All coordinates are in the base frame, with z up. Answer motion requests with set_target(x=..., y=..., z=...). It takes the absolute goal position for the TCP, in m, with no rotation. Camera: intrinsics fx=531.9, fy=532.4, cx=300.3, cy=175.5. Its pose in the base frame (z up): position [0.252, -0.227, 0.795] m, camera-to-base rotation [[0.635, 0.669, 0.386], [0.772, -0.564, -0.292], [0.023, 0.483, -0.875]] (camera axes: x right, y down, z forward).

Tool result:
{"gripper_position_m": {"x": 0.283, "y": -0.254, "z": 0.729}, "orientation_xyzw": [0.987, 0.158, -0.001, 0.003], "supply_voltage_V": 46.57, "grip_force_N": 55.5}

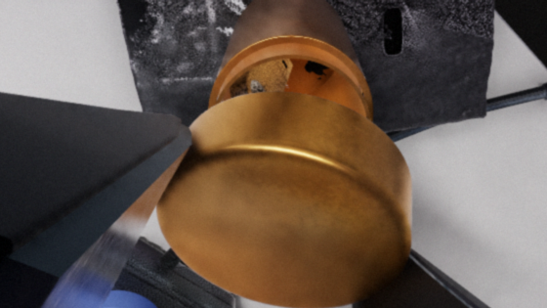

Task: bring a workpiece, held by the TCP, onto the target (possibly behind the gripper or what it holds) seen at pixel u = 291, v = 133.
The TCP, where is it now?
{"x": 0.283, "y": -0.254, "z": 0.729}

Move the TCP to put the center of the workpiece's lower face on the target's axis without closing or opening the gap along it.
set_target(x=0.286, y=-0.256, z=0.729)

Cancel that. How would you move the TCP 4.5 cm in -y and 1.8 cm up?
set_target(x=0.283, y=-0.299, z=0.747)

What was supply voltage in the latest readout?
46.57 V
